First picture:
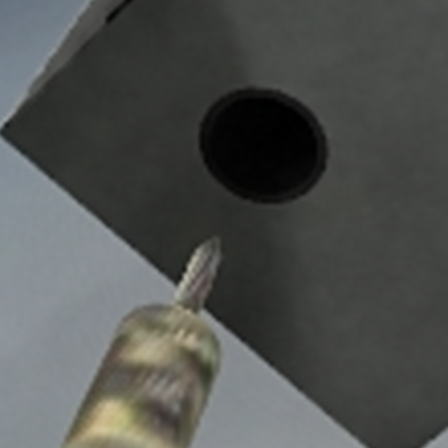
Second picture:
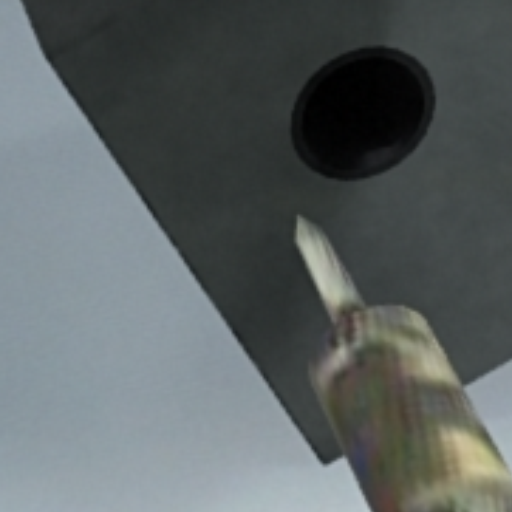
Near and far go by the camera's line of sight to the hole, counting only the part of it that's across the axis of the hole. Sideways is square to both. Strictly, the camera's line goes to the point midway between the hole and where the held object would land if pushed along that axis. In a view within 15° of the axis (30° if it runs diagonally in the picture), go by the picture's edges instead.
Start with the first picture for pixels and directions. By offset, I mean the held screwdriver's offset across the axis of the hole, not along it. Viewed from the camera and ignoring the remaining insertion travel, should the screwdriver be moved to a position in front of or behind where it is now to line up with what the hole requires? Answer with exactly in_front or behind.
in_front
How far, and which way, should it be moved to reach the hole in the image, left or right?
1 mm right
